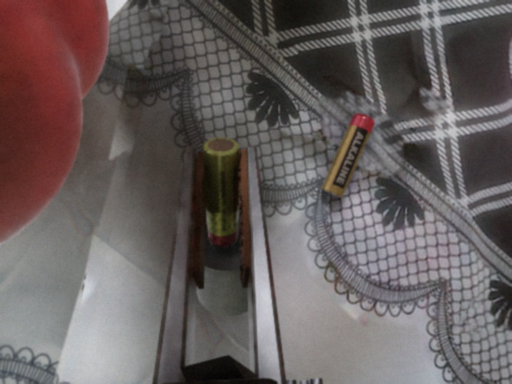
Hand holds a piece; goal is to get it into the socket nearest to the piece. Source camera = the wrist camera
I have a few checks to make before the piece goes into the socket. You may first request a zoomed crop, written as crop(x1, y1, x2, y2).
crop(140, 110, 310, 280)
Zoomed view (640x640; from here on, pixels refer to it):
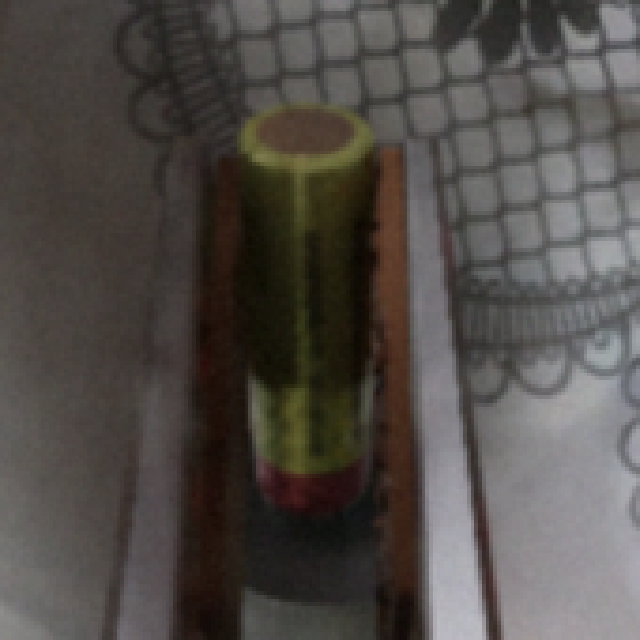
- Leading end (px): (313, 490)
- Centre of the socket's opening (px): (330, 498)
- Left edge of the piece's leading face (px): (264, 493)
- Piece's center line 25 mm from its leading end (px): (310, 329)
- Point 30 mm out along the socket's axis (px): (322, 309)
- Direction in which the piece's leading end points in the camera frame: [-0.04, 0.80, 0.59]
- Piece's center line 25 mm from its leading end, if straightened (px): (304, 333)
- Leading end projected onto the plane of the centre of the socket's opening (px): (314, 505)
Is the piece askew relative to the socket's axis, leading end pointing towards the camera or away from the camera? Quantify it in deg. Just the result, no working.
Towards, 1°
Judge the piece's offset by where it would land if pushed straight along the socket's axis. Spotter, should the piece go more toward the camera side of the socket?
No
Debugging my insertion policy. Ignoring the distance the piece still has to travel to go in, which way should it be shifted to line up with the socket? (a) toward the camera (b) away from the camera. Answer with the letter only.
b
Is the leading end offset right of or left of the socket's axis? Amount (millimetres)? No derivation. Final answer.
Left, 2.1 mm
